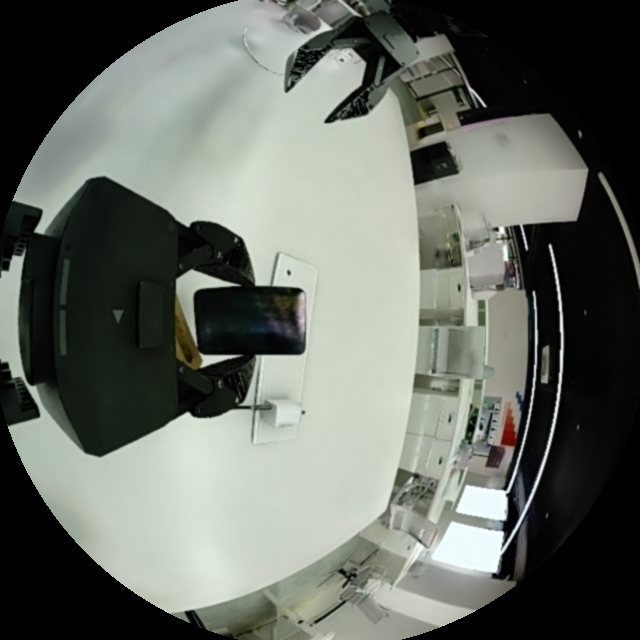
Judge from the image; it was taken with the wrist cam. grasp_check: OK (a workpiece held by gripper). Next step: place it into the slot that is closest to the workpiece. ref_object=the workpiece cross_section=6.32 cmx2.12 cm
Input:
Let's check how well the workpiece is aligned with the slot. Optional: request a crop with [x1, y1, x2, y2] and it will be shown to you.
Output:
[100, 180, 340, 420]
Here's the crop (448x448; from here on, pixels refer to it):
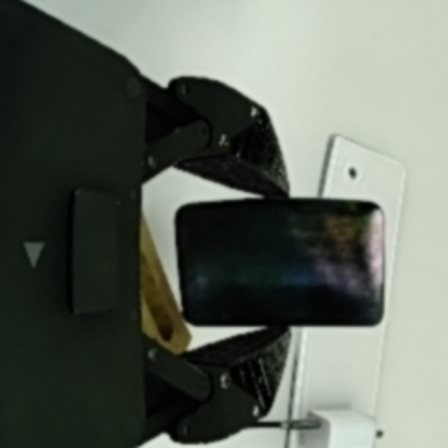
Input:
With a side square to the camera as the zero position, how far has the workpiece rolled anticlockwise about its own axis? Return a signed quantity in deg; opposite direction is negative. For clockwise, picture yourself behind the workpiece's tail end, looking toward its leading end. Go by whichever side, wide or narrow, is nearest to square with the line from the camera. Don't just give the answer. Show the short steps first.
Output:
Across its leading end, its midline runs from (176, 209) to (183, 314)
Square to the camera, that would run from (180, 209) to (180, 316)
So it's rolled about 10° anticlockwise
Final answer: 10
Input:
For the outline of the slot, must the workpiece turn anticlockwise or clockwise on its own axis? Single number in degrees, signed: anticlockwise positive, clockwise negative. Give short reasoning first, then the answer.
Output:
Across its leading end, its midline runs from (176, 209) to (183, 314)
Matched to the slot, that would run from (176, 209) to (184, 314)
So it's rolled about 1° clockwise
Final answer: 1
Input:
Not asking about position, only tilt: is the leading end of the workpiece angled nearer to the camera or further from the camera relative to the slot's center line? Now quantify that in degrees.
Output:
12° further
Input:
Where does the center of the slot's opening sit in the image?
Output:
(144, 274)
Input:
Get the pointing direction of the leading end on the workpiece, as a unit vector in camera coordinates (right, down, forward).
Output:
[-0.99, 0.00, -0.13]
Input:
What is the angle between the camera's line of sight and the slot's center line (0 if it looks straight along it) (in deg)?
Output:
71
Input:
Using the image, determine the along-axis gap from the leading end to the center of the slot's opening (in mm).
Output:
15.3
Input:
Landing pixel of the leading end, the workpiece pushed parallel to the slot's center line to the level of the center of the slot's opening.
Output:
(153, 273)
